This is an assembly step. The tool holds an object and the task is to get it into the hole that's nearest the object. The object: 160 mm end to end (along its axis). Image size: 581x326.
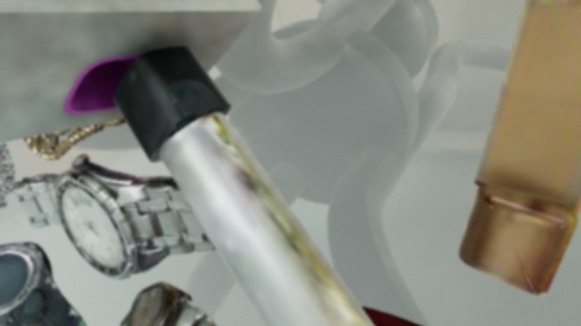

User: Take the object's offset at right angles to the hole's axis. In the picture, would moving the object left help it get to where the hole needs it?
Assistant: Yes
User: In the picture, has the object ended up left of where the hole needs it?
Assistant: No
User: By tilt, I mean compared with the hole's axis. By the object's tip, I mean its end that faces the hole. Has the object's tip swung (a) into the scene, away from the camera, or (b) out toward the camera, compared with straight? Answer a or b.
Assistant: a
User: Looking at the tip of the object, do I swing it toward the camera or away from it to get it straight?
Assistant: Toward
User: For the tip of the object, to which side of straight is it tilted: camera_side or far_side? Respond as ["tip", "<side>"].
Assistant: ["tip", "far_side"]
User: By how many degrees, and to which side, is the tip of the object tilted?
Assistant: 7.2° to the left
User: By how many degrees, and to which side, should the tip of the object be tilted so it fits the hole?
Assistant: 7.2° to the right
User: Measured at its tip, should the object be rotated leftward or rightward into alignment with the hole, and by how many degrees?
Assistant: Rightward, 7.2°
